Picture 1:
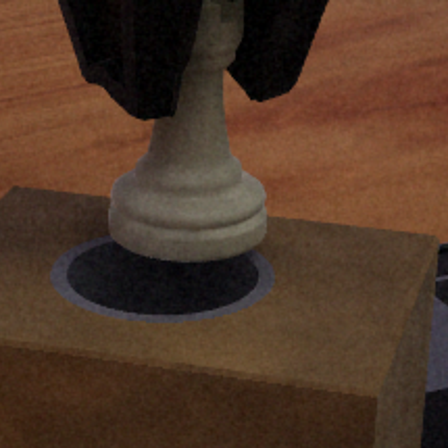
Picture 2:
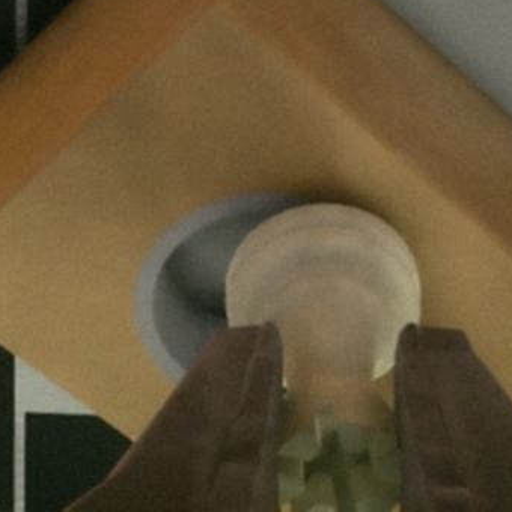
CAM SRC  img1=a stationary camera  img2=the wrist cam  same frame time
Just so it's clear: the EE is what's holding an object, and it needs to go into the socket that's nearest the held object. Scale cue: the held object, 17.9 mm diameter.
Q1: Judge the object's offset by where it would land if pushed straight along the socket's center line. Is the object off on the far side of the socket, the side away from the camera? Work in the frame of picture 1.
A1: Yes
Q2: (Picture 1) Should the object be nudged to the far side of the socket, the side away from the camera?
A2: No
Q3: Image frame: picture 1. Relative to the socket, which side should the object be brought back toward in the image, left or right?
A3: Left
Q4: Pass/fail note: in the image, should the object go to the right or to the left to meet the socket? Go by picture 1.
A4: To the left
